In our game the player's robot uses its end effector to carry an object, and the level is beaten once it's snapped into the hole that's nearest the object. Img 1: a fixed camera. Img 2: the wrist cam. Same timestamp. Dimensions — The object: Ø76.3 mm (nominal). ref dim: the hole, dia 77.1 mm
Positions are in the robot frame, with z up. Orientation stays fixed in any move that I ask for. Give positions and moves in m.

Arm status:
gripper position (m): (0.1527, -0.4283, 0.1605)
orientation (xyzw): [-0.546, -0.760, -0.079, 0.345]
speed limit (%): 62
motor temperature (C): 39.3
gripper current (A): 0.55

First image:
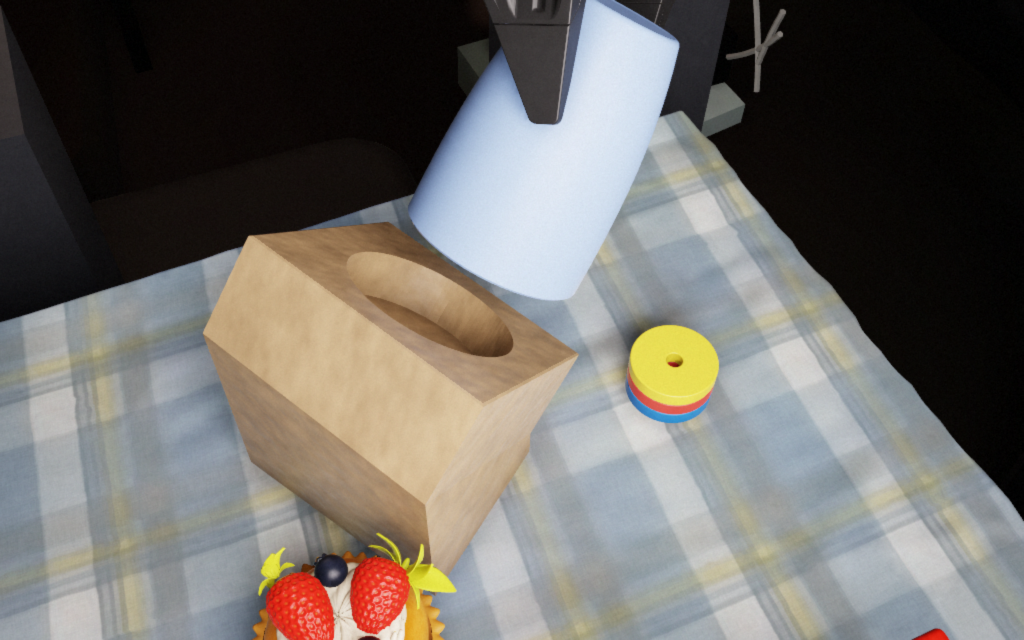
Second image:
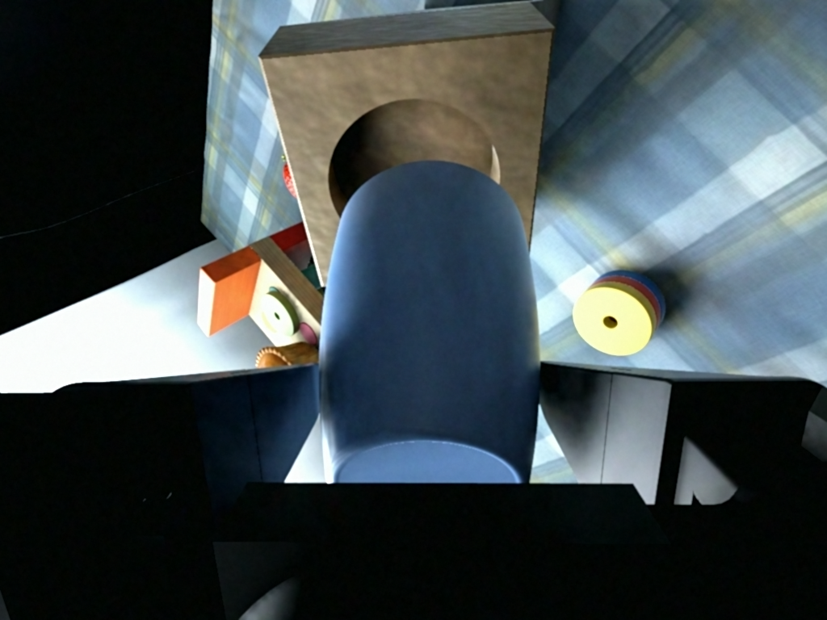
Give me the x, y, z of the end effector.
(0.1527, -0.4283, 0.1605)

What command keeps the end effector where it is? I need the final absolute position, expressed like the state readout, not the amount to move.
(0.1527, -0.4283, 0.1605)
